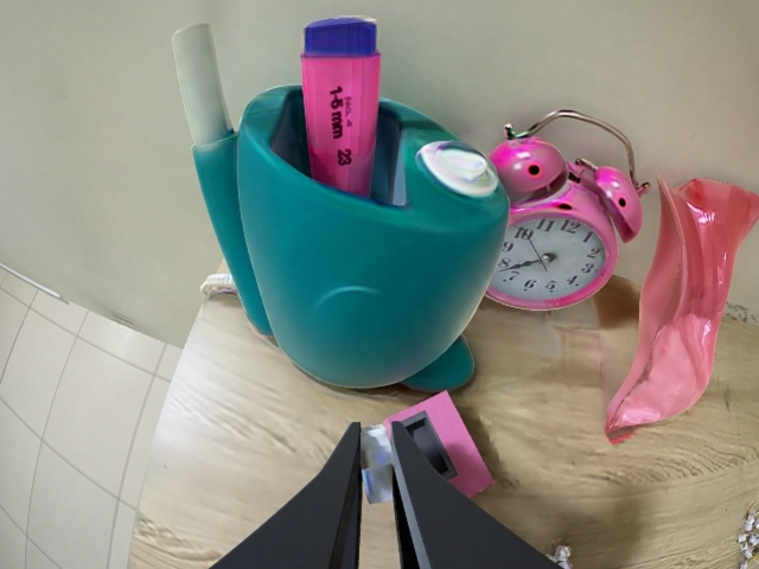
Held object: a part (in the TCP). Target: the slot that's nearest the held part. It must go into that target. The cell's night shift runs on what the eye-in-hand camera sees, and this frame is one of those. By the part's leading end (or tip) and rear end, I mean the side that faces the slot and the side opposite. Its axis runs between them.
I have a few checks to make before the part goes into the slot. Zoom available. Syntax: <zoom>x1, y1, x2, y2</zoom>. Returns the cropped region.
<zoom>250, 309, 510, 569</zoom>
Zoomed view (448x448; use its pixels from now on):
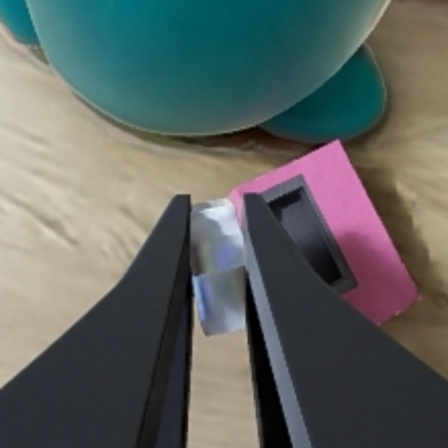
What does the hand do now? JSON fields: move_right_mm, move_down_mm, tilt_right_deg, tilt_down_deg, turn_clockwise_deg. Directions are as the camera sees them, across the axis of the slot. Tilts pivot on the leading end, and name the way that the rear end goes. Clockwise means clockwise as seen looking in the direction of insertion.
{"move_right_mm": 24.4, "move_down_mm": -4.3, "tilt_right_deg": -5, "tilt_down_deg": -17, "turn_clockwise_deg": -13}
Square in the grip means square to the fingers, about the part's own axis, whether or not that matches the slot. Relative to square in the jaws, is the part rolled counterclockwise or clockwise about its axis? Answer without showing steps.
counterclockwise
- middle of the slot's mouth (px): (306, 242)
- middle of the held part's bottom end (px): (214, 262)
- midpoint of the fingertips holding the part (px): (217, 216)
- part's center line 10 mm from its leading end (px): (222, 279)
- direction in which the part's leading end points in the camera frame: [-0.16, 0.22, 0.96]
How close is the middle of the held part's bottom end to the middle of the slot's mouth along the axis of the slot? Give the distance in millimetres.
Hard to tell when looking along the axis: roughly 23 to 38 mm. A look from the side would help.
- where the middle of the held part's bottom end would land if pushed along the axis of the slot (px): (207, 260)
